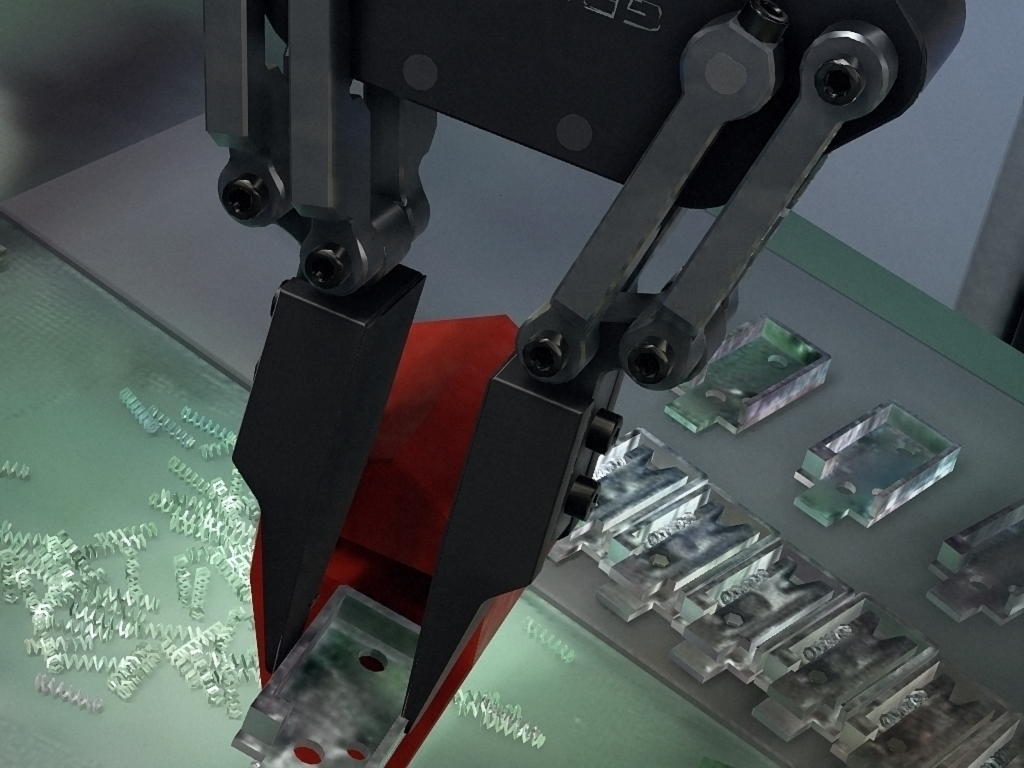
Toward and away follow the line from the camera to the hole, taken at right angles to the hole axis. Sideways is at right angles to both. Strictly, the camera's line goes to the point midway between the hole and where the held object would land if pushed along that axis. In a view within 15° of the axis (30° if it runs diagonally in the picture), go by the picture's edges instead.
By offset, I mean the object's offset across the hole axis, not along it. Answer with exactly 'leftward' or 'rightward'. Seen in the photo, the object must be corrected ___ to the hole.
leftward
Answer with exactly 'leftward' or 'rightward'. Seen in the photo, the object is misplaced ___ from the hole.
rightward
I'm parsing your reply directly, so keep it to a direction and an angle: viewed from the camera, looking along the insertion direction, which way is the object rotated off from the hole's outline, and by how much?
clockwise 9°
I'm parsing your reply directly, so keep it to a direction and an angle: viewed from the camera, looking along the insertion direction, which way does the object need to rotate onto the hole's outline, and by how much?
counterclockwise 9°
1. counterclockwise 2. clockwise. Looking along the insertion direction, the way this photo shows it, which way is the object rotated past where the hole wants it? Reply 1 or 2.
2
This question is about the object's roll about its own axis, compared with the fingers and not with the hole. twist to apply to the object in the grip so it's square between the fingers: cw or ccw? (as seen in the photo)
ccw
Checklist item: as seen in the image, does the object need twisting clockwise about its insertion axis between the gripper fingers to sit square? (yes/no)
No
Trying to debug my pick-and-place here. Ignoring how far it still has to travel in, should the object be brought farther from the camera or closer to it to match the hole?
Closer
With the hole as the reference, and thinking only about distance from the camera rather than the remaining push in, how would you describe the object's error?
Further from the camera than the target
